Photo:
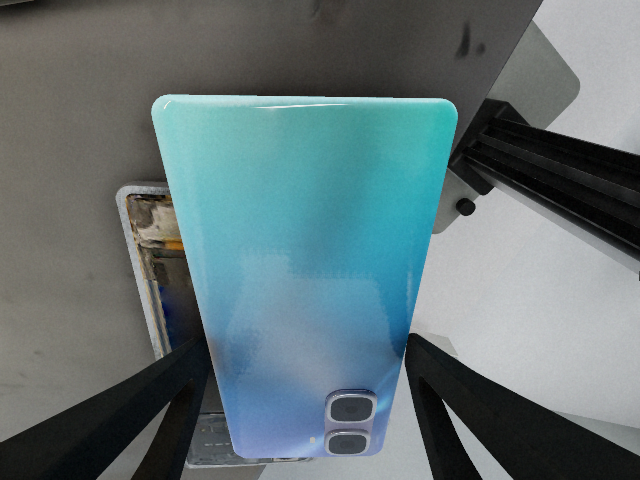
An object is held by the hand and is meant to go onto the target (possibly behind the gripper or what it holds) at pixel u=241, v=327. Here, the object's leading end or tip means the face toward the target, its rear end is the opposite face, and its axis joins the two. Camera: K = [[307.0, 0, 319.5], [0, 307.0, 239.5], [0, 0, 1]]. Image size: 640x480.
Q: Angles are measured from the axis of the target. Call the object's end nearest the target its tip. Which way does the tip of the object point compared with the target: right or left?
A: Right
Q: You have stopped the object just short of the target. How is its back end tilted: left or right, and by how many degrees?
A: Left, 3°
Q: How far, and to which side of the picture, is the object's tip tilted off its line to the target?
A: 3° to the right
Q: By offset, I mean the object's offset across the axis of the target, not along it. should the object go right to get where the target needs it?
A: no
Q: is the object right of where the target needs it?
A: yes
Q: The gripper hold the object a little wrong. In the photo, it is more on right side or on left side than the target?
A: Right side
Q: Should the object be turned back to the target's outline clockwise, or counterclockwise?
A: clockwise
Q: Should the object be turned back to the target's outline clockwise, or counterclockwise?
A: clockwise
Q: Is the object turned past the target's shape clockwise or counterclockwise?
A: counterclockwise
